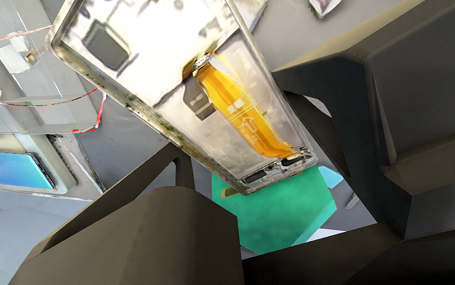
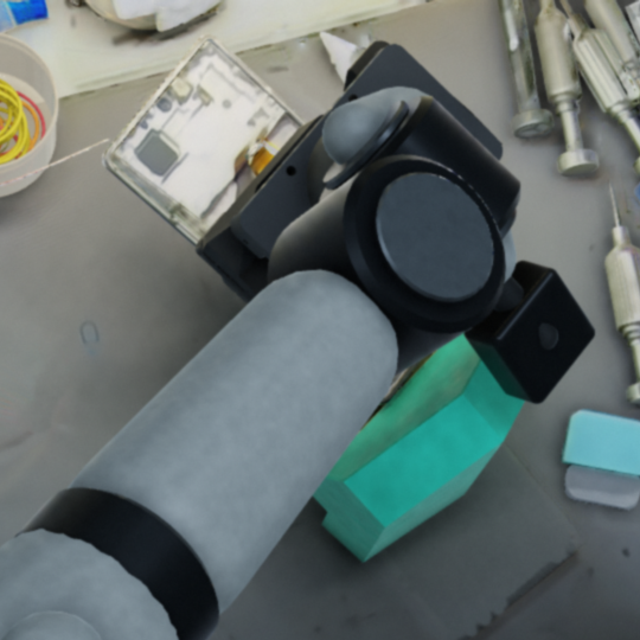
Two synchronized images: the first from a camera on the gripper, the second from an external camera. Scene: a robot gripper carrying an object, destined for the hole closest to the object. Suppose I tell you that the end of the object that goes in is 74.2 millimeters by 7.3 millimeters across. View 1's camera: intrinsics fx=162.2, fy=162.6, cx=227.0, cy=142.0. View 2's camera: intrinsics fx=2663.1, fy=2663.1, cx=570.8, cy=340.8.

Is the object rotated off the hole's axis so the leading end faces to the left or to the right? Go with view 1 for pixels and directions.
Right
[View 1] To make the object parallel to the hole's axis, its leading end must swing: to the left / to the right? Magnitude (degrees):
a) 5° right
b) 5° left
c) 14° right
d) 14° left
b
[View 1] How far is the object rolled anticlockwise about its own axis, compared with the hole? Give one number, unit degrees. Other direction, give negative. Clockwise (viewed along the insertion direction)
5
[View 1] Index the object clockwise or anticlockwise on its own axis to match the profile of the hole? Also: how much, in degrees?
5° clockwise
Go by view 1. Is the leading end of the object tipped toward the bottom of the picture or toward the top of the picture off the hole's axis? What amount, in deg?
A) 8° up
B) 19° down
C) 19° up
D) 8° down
D
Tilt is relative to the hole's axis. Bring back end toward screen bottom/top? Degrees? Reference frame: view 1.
Toward screen bottom, 8°
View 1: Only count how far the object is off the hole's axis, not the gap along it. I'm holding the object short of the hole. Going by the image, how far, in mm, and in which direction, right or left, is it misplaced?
21.4 mm, right
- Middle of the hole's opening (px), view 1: (257, 182)
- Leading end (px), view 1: (278, 178)
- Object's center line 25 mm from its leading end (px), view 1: (265, 164)
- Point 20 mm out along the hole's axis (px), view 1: (248, 174)
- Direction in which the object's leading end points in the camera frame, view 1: [0.60, 0.59, 0.54]
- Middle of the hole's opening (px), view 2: (399, 384)
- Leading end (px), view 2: (431, 346)
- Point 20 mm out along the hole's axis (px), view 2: (370, 351)
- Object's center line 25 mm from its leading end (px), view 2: (389, 308)
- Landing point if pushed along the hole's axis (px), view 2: (435, 350)
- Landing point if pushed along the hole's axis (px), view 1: (279, 179)
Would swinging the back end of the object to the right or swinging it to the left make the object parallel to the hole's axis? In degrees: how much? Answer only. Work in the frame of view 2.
7° right
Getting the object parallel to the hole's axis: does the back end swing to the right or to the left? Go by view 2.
Right
